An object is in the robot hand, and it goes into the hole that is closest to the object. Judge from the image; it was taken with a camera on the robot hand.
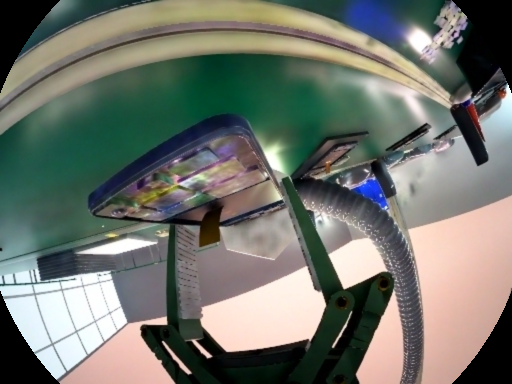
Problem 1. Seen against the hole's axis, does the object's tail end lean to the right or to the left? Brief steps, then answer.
Leading end at [255, 213]
50 mm back along its center line: [242, 209]
If it were straight, that would be at [248, 209]
The difference has a component of 5.9 px to the left
At about 1.14 px/mm, that's 5.9 / 1.14 = 5.2 mm
Its tail end leans asin(5.2 / 50) = 6° that way, so its leading end points to the right
Final answer: left
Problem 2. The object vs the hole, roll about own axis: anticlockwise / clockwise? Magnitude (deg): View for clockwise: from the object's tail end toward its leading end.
0°
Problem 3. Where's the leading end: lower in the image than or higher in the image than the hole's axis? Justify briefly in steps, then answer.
Leading end at [255, 213], hole at [258, 213]
Gap along the axis ≈ 21.9 mm
Pushed straight in, it lands at [257, 215]
Its miss has a component of 2.1 px toward the bottom of the picture
Scale that way ≈ 0.8 px/mm
Offset = 2.1 / 0.8 = 2.6 mm
Final answer: lower
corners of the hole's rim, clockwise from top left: [227, 218], [287, 198], [290, 206], [230, 227]
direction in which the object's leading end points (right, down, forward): [0.22, 0.18, 0.96]
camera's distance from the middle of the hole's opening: 23.5 cm
